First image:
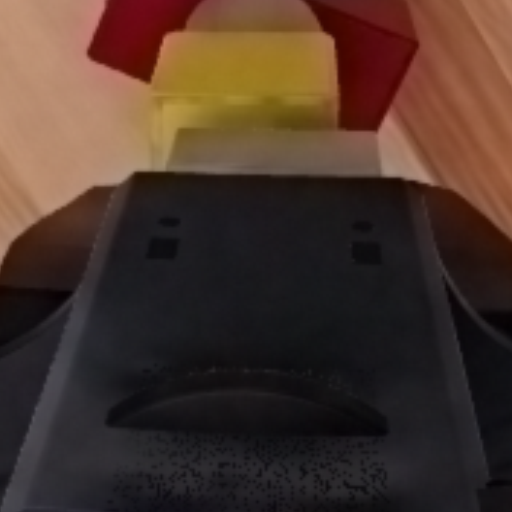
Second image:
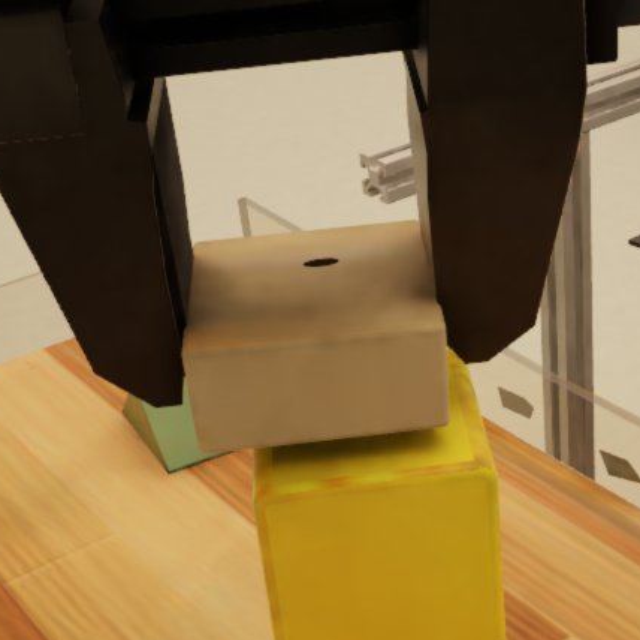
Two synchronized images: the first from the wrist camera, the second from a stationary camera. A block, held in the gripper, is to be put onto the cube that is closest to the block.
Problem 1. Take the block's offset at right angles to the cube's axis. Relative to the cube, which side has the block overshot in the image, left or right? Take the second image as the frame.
Left
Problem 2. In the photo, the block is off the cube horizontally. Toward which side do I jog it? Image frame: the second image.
The right side
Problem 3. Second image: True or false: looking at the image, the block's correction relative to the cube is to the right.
True
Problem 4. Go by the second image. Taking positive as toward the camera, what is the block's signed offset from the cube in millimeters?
-3.4 mm
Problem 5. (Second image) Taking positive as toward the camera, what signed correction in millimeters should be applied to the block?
+3.4 mm
